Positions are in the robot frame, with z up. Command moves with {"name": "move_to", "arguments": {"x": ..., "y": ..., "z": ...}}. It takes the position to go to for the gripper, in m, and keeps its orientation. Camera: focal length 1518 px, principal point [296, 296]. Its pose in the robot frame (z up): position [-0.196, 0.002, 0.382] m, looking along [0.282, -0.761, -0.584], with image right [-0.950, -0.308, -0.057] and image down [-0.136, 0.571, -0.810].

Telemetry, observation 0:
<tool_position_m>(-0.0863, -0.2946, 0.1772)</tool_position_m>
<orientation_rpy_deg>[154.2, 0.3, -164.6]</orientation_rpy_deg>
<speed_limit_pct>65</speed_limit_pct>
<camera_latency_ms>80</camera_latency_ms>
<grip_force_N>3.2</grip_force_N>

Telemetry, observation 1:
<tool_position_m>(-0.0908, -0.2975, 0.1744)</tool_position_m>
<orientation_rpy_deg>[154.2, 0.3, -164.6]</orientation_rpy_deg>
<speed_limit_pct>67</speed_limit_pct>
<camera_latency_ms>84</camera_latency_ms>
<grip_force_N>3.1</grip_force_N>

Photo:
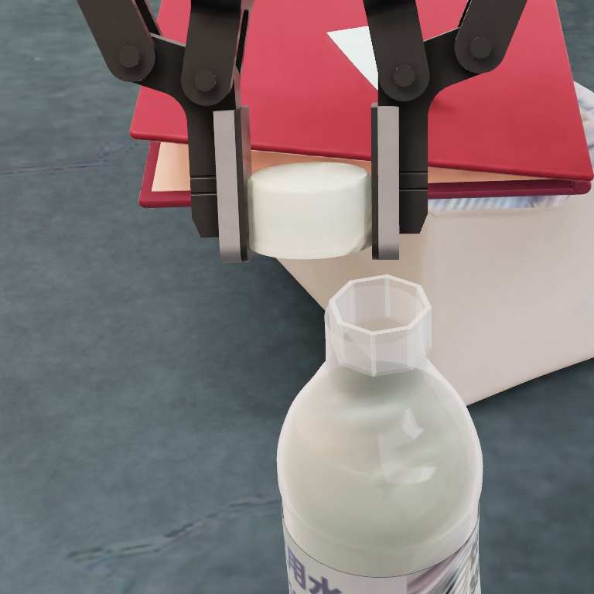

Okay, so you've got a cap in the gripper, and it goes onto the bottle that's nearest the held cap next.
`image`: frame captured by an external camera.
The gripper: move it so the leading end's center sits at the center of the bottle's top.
{"name": "move_to", "arguments": {"x": -0.1076, "y": -0.2989, "z": 0.1569}}

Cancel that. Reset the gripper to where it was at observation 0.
{"name": "move_to", "arguments": {"x": -0.0863, "y": -0.2946, "z": 0.1772}}

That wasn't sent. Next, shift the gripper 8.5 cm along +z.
{"name": "move_to", "arguments": {"x": -0.0908, "y": -0.2975, "z": 0.2594}}

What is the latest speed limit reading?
67%
